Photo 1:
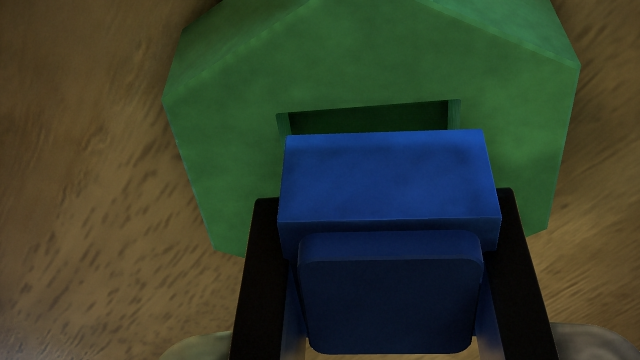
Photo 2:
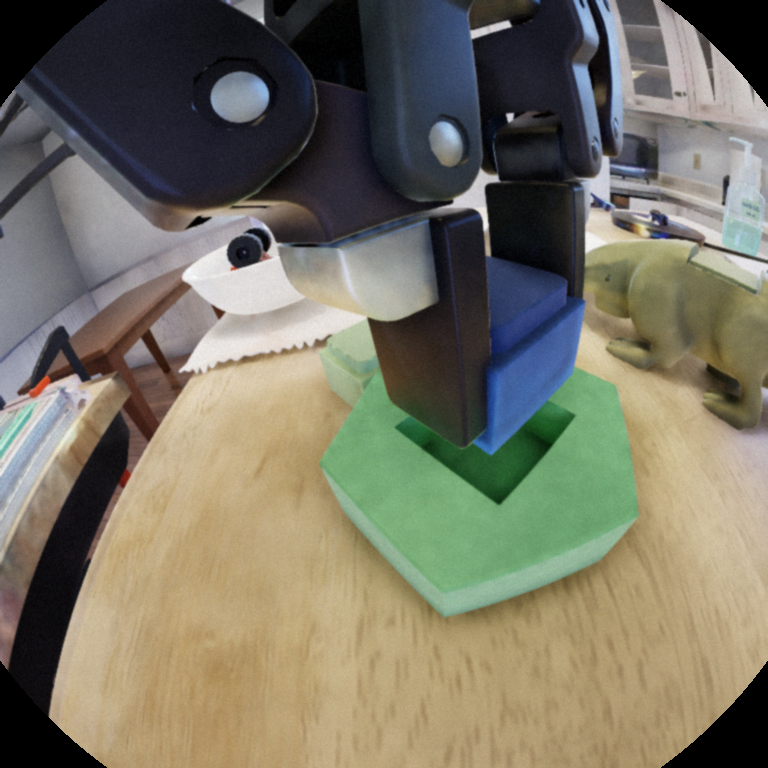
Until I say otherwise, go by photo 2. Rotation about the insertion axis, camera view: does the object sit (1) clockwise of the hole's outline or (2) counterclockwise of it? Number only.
1
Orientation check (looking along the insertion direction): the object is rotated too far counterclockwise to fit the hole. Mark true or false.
False
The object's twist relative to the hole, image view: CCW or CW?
CW
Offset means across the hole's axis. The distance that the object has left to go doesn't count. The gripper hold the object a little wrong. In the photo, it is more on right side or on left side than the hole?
Left side
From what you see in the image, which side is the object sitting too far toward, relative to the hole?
The left
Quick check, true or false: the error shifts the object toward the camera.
False
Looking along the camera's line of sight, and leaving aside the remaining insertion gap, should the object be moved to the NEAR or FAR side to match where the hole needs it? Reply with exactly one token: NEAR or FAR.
NEAR
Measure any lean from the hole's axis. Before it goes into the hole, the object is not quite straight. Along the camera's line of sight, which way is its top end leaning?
Toward the camera
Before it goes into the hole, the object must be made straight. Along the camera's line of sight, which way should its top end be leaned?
Away from the camera
